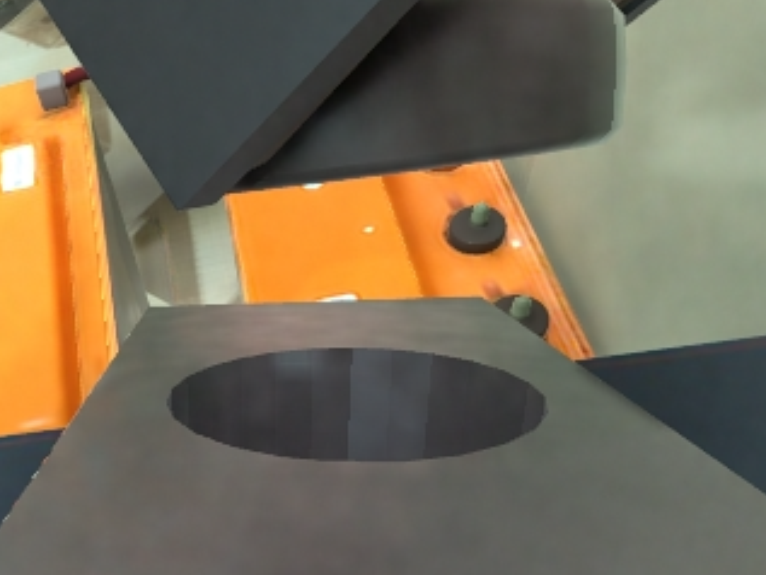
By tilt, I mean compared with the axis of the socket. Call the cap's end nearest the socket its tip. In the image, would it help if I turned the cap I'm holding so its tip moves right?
No
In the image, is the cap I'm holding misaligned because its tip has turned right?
Yes
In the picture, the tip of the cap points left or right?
right
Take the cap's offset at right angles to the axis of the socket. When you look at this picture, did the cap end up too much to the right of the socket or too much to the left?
right
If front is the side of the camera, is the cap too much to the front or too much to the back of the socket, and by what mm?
Too much to the front, 1.7 mm.
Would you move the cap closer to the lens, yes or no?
No
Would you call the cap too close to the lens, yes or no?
Yes
